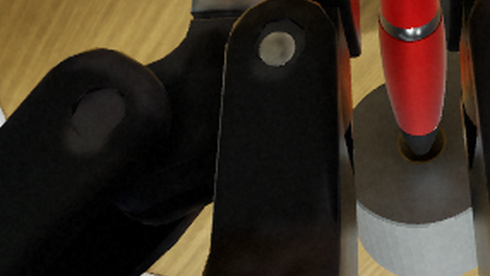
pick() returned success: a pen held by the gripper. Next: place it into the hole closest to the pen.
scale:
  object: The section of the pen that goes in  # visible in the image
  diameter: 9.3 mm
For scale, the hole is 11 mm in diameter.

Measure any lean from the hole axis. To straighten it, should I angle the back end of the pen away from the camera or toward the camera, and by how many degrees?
Away from the camera, 8 degrees
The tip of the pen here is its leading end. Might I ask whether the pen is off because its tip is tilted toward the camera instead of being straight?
No
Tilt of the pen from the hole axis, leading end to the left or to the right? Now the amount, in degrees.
left, 3°
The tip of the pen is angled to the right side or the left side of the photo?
It is angled to the left side.
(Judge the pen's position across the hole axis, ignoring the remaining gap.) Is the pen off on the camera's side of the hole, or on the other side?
the camera's side
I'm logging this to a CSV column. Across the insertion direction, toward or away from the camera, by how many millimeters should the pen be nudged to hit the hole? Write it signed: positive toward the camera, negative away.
-5
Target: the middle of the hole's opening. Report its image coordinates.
[421, 141]
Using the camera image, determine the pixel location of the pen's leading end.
[421, 146]
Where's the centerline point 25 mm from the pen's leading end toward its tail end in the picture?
[416, 88]
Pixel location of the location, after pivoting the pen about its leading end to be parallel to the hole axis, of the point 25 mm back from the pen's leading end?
[408, 76]
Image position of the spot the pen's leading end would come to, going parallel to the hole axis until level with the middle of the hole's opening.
[423, 158]
